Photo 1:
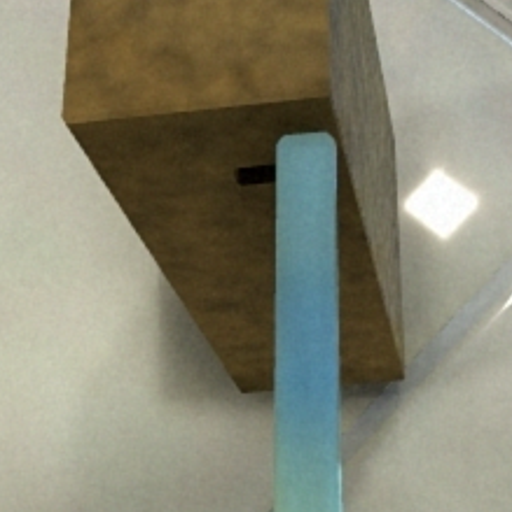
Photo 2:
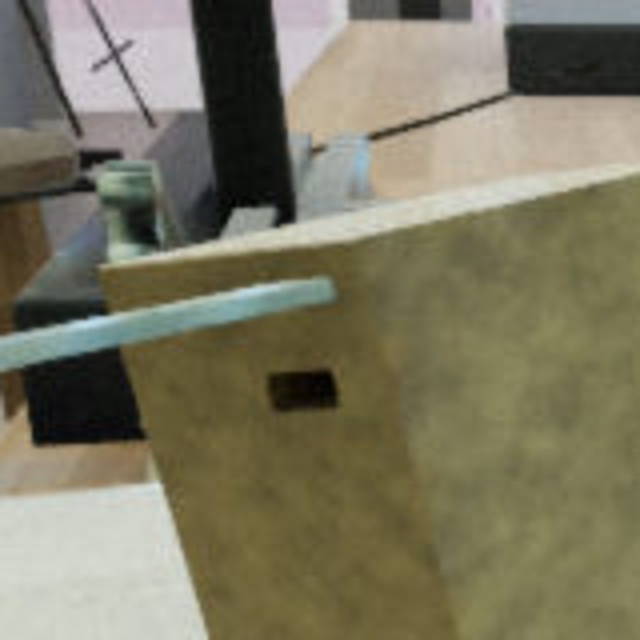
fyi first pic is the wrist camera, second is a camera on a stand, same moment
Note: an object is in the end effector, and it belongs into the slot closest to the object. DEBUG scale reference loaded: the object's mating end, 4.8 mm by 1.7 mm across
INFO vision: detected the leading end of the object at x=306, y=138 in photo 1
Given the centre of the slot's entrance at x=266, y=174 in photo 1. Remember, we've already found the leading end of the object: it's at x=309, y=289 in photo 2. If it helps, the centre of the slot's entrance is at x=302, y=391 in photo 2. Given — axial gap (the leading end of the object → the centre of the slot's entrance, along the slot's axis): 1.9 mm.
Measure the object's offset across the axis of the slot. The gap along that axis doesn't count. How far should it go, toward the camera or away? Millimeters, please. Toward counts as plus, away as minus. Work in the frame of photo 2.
-6 mm
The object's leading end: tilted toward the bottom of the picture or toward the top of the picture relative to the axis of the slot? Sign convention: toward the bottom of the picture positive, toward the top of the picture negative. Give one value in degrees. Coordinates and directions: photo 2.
0.8
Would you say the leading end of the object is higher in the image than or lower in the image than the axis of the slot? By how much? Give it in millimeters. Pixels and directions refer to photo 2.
6 mm higher
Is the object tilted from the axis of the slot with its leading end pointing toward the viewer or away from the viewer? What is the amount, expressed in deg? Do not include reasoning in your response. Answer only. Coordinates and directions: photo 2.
0.3 deg toward
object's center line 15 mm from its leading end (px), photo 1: x=306, y=300
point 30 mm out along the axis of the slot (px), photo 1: x=265, y=494
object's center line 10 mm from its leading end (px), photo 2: x=163, y=324
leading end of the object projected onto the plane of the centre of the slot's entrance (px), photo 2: x=334, y=283
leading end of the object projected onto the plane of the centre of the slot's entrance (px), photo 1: x=306, y=119
